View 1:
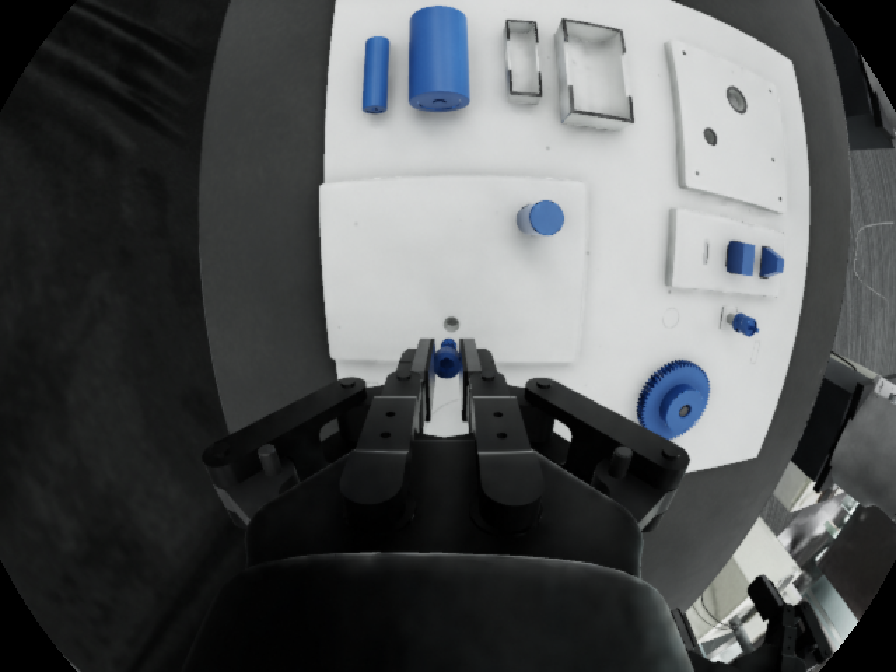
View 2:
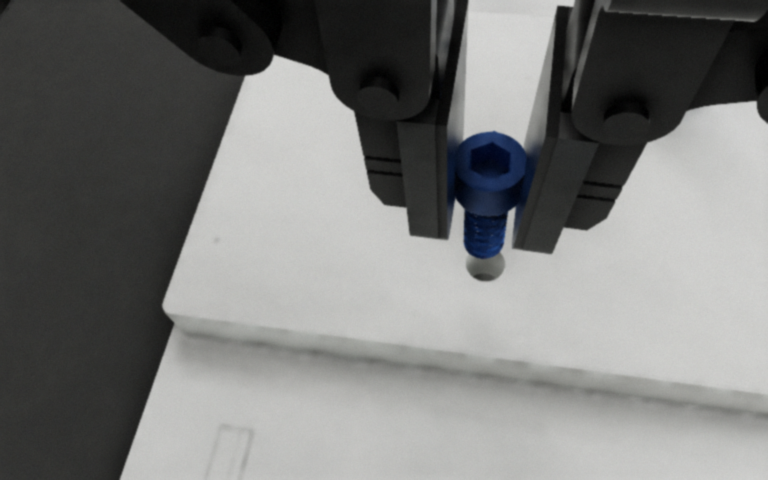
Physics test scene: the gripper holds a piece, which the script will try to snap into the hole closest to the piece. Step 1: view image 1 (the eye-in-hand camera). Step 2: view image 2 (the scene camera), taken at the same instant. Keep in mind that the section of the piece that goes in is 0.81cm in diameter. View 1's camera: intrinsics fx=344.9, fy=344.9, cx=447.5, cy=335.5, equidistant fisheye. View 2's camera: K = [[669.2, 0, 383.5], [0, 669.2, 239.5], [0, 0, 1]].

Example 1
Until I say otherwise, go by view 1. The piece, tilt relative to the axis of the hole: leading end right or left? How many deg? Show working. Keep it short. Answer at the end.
Leading end at (449, 345)
20 mm back along its center line: (447, 359)
If it were straight, that would be at (446, 359)
The difference has a component of 0.4 px right
At about 2.18 px/mm, that's 0.4 / 2.18 = 0.2 mm
Its back end leans asin(0.2 / 20) = 1° that way, so its leading end points left
Final answer: Left, 1 degree

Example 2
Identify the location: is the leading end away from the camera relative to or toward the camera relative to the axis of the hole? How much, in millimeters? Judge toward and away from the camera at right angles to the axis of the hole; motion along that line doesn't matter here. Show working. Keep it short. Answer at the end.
View 1: leading end at (449, 345), hole at (451, 324)
View 2: leading end at (483, 242), hole at (485, 263)
Let g be the gap along the axis, d the offset away from view 1's camera, and s the offset to the right in view 1
s ≈ 0.5 mm
In view 1 it looks 10.8 mm out along the axis: 0.27 g + 0.96 d = 10.8
In view 2 it looks 4.2 mm out along the axis: 0.46 g - 0.87 d - 0.18 s = 4.2
Solving: g = 20.0 mm, d = 5.6 mm
Final answer: Away, 5.6 mm
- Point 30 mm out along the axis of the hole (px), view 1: (448, 341)
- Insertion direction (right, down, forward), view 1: [0.05, -0.29, 0.95]
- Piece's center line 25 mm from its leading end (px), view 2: (489, 171)
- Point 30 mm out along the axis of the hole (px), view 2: (489, 193)
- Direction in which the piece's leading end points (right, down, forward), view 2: [0.09, 0.50, 0.86]
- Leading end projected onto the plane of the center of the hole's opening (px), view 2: (481, 285)
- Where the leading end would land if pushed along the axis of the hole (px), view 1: (450, 334)

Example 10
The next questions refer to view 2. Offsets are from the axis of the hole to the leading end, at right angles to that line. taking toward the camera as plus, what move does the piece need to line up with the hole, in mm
-5.7 mm

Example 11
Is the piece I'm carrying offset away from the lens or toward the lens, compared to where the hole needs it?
It's offset toward the lens.
